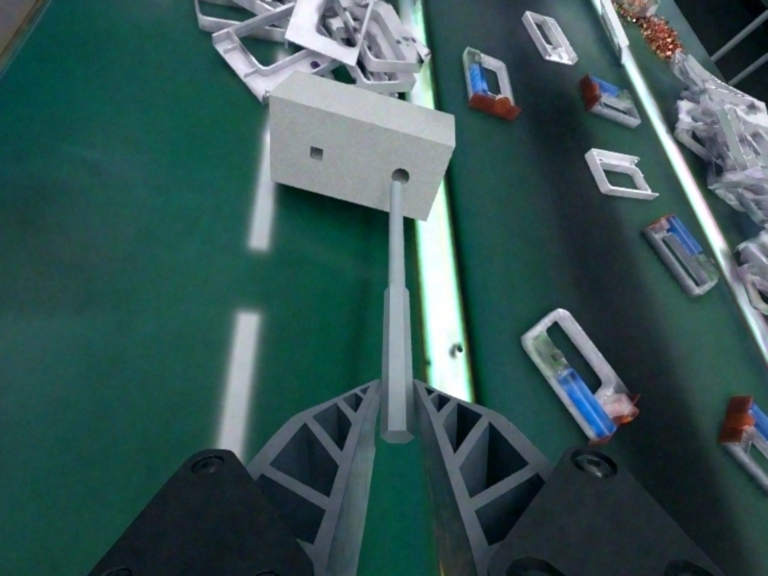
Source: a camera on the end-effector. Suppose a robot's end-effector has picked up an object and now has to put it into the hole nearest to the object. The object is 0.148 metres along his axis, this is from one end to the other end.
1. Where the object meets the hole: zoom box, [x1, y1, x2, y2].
[350, 120, 480, 250]
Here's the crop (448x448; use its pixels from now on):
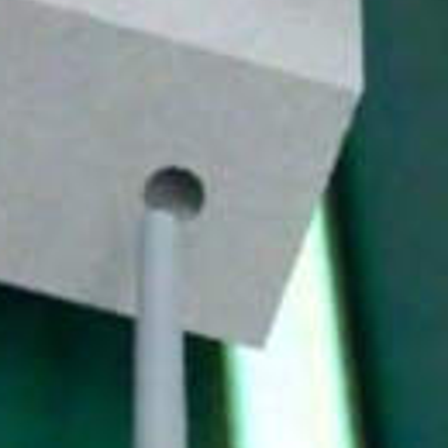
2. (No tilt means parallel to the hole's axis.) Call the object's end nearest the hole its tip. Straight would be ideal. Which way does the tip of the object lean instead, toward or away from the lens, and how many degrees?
Away from the lens, 2.1°
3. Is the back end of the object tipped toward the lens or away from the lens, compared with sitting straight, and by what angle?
Toward the lens, 2.1°
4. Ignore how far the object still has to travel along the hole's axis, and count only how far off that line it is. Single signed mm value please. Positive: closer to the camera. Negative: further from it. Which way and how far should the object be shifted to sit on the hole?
-9.0
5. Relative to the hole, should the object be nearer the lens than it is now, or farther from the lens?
Farther
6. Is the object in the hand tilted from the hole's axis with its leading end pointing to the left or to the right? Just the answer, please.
left
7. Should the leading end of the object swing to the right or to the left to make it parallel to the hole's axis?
right
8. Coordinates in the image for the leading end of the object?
x=158, y=228
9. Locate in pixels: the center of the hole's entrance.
x=174, y=195
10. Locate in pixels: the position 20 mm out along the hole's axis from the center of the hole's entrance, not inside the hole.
x=163, y=248
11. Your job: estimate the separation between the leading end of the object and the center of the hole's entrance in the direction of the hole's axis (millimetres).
29.4 mm
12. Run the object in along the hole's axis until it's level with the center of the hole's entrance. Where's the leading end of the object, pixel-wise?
x=174, y=150
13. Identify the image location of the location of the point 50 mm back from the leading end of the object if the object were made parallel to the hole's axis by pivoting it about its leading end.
x=121, y=403
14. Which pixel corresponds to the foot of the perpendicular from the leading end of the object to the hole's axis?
x=158, y=275
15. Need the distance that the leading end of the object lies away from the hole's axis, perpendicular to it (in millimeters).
9.1 mm
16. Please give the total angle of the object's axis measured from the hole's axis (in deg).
6.3°
